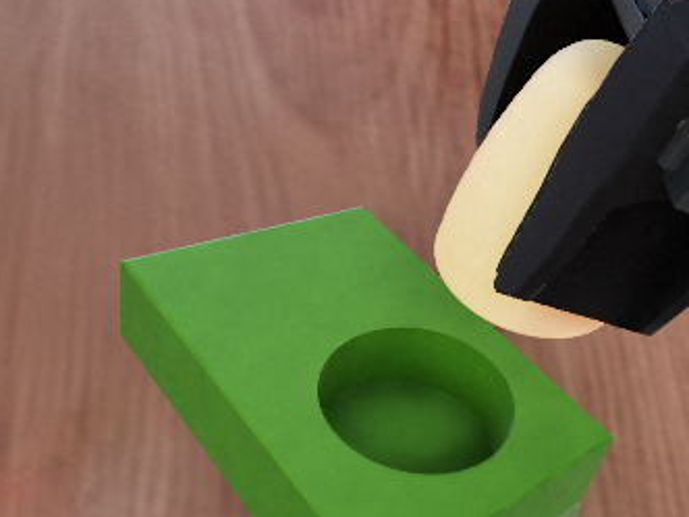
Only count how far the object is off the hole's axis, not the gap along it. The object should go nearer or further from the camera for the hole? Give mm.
Nearer, 11 mm.

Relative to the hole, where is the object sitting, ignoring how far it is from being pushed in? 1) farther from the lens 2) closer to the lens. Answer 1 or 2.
1

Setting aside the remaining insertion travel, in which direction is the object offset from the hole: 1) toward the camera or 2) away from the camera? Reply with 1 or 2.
2

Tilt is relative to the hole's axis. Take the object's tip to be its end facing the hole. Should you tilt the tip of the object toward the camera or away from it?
toward

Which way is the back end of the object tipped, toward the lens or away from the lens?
Toward the lens

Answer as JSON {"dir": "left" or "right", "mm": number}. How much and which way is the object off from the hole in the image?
{"dir": "right", "mm": 12}

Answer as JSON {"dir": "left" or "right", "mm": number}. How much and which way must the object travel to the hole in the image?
{"dir": "left", "mm": 12}

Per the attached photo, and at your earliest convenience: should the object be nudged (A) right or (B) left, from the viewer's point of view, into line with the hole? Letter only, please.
B
